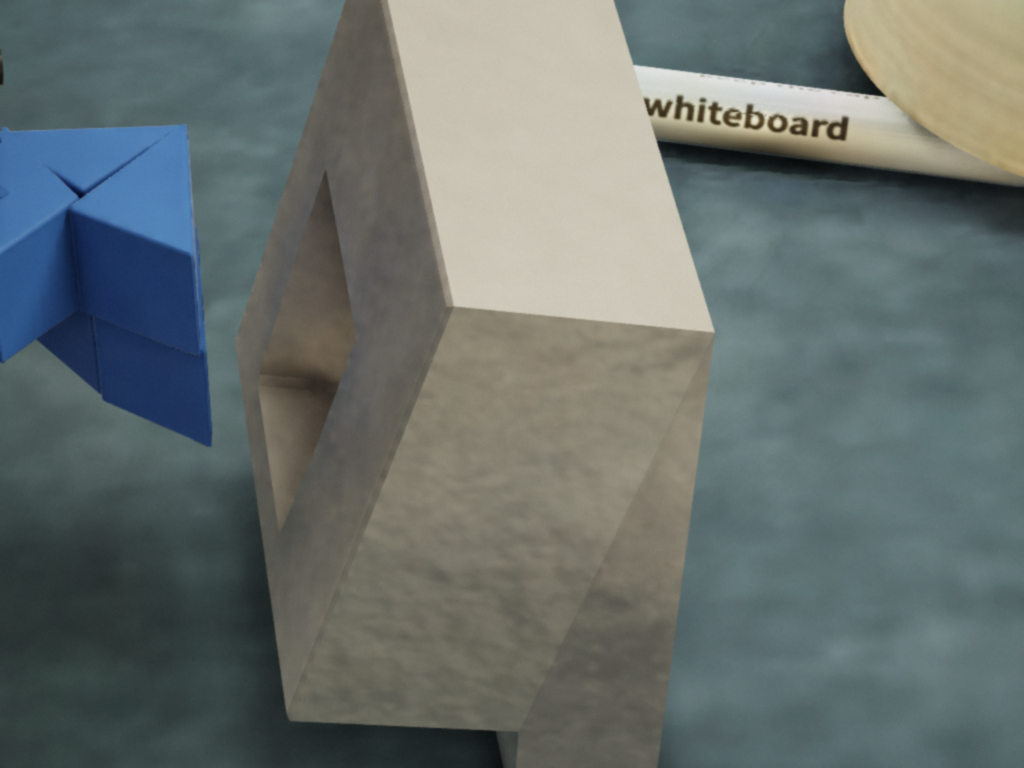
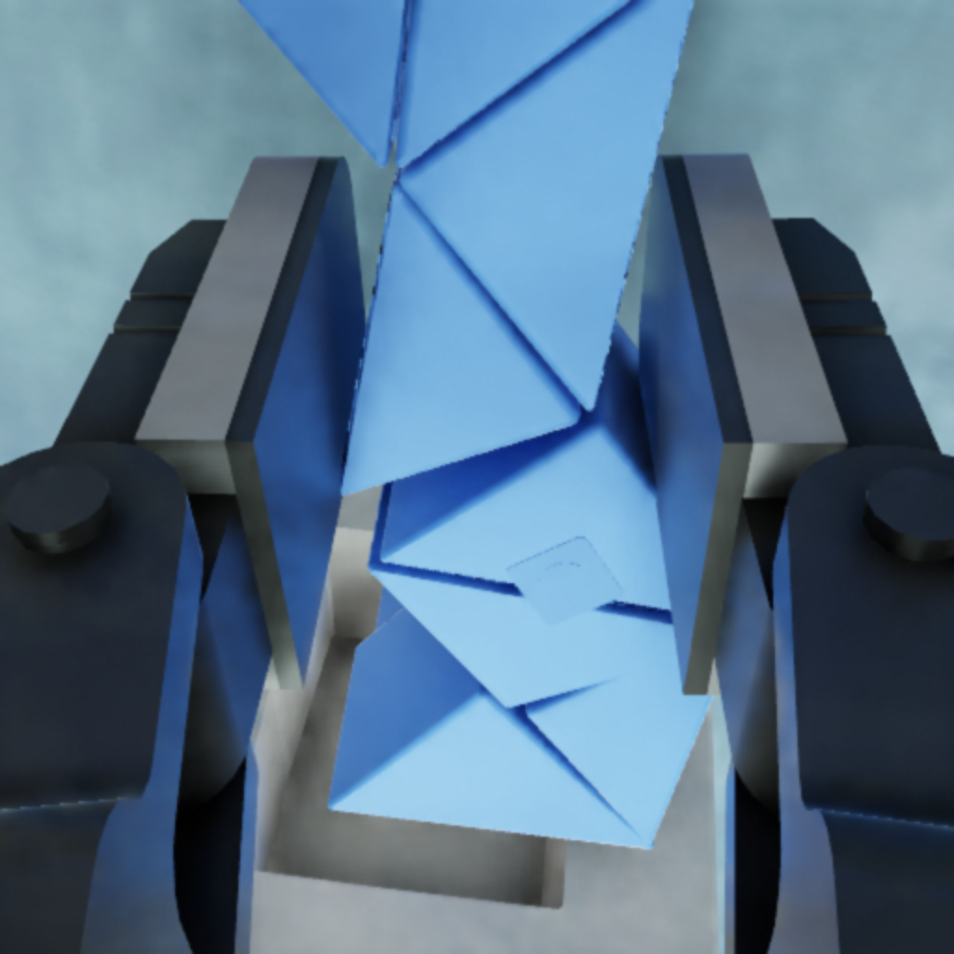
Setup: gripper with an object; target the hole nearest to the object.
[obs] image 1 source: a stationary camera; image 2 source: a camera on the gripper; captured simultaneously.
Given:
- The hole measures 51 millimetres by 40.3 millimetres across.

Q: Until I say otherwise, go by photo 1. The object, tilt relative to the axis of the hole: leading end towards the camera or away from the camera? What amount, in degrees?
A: Towards, 12°
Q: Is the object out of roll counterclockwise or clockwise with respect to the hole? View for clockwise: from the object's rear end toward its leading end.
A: Counterclockwise
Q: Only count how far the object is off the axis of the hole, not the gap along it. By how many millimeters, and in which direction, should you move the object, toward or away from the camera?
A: 4.0 mm toward the camera
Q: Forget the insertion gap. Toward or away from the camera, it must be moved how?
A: Toward the camera
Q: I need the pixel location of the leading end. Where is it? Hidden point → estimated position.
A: (203, 286)
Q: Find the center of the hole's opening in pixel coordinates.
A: (303, 357)
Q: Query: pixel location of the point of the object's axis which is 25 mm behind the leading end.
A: (54, 297)
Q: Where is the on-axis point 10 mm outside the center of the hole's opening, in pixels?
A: (246, 351)
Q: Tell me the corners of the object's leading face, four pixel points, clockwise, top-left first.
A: (189, 119), (202, 246), (216, 449), (204, 321)
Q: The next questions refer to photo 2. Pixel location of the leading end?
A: (505, 672)
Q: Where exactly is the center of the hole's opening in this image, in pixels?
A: (422, 696)
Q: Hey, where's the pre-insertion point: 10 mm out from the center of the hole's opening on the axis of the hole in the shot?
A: (424, 659)
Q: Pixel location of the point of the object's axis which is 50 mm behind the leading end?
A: (572, 291)
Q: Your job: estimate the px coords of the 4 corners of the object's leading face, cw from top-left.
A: (389, 533), (629, 560), (658, 856), (341, 823)
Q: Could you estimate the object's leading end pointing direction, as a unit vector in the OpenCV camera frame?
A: [-0.11, 0.80, 0.59]
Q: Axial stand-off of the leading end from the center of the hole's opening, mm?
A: 17.5 mm
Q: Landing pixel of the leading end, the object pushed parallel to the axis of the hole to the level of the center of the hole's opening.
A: (495, 738)
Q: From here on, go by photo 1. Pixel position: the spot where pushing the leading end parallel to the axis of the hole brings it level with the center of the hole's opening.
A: (302, 296)
